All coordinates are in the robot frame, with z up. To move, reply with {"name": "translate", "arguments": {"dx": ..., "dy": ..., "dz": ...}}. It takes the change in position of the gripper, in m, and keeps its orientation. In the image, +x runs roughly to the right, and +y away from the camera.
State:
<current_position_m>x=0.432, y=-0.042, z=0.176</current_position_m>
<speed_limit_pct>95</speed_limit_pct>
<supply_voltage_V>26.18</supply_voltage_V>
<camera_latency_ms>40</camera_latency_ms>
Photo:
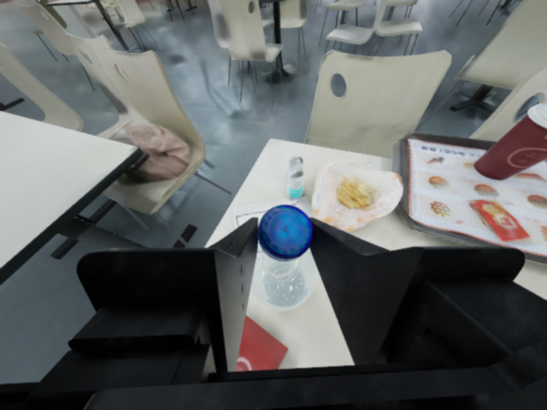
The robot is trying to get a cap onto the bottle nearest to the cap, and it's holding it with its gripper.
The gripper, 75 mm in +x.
{"name": "translate", "arguments": {"dx": 0.075, "dy": 0.000, "dz": 0.000}}

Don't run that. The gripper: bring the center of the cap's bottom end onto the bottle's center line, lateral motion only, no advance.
{"name": "translate", "arguments": {"dx": -0.006, "dy": -0.007, "dz": 0.000}}
